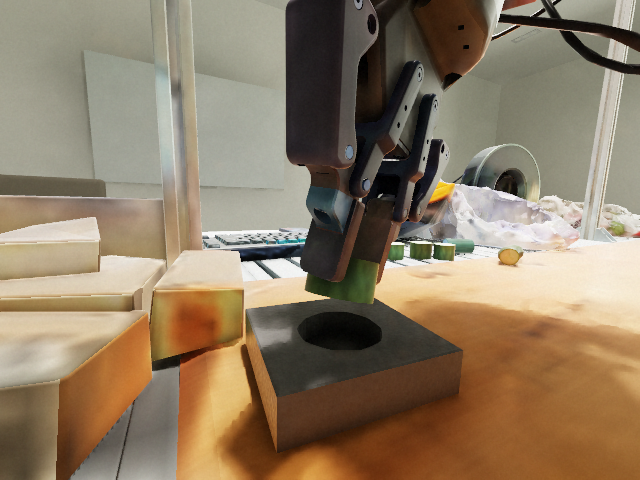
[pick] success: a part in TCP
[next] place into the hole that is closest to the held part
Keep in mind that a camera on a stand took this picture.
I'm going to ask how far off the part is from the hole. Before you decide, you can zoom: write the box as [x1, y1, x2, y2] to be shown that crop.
[250, 230, 420, 400]
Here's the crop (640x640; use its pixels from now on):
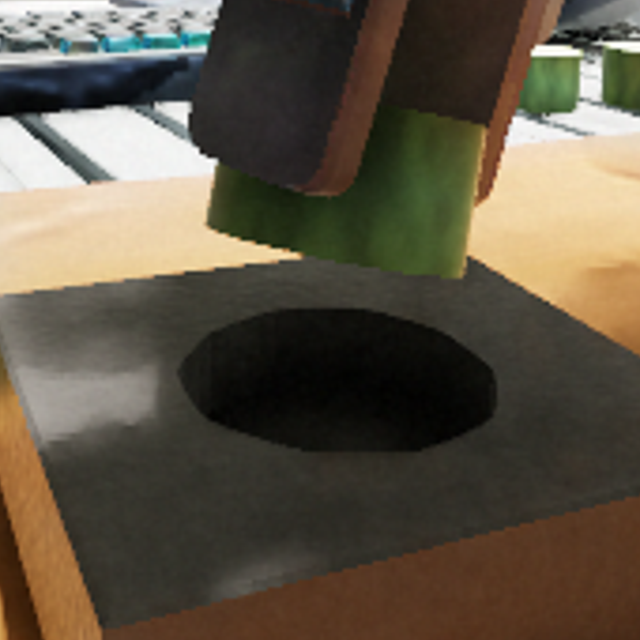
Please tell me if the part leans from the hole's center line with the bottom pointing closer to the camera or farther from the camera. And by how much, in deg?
14.4 deg closer
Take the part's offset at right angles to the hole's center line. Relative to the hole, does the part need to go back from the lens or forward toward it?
Forward toward the lens, 13 mm.
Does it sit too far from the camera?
Yes.
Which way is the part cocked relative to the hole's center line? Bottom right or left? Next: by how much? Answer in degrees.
7.7 deg left
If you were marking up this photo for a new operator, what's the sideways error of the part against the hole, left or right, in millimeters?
Left, 1 mm
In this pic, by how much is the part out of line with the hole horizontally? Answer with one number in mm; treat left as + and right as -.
+1 mm
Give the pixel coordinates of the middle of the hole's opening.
[338, 370]
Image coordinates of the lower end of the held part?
[334, 248]
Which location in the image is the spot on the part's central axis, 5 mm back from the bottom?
[340, 212]
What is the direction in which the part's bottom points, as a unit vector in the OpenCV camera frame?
[-0.18, 0.98, -0.10]
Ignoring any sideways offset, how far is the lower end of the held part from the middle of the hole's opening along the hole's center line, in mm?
12 mm
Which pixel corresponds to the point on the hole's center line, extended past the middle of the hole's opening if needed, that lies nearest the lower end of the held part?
[341, 282]
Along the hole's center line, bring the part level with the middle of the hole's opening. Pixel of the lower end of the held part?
[331, 329]
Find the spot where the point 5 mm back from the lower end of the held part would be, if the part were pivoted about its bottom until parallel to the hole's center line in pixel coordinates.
[335, 213]
